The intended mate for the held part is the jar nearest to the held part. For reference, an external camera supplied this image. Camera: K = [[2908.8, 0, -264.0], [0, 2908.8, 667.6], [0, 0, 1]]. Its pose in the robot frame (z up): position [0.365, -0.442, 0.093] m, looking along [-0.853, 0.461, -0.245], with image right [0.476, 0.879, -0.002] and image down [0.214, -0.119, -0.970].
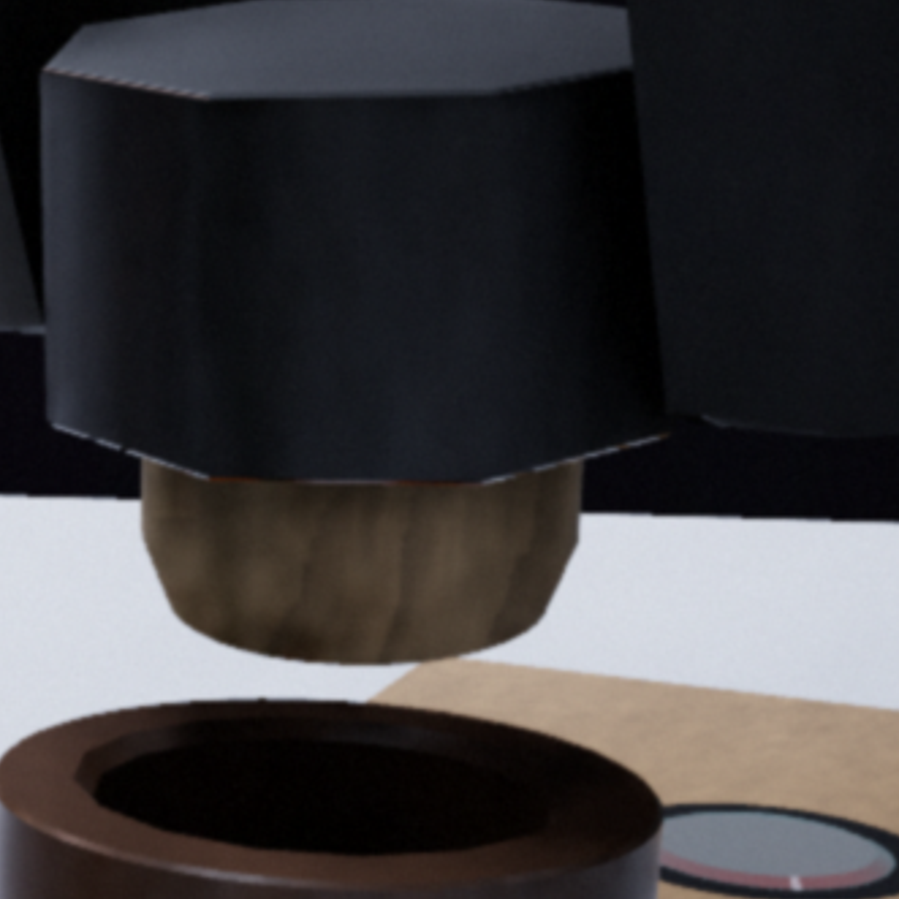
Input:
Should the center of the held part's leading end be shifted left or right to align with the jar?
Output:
left
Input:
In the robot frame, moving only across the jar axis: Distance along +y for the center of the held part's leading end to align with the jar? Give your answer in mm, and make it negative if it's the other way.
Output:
-3.1
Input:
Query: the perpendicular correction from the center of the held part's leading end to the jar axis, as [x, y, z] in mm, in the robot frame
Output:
[1.6, -3.1, 0.0]
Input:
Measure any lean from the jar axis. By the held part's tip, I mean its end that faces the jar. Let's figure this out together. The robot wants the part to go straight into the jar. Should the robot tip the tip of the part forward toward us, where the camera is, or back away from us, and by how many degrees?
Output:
Forward toward us, 7 degrees.
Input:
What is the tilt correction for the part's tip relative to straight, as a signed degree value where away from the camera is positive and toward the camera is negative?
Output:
-7°
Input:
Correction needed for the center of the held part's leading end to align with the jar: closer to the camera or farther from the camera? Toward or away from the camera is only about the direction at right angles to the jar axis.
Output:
closer
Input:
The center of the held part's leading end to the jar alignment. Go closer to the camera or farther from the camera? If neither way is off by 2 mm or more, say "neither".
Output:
closer
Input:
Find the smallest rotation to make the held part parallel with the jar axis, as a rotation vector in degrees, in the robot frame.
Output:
[-6, -4, 0]
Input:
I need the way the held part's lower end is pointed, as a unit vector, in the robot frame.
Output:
[-0.07, 0.10, -0.99]
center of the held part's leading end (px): (355, 603)
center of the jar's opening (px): (320, 780)
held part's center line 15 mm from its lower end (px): (361, 321)
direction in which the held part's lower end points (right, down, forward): [0.06, 0.94, 0.35]
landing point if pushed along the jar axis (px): (347, 765)
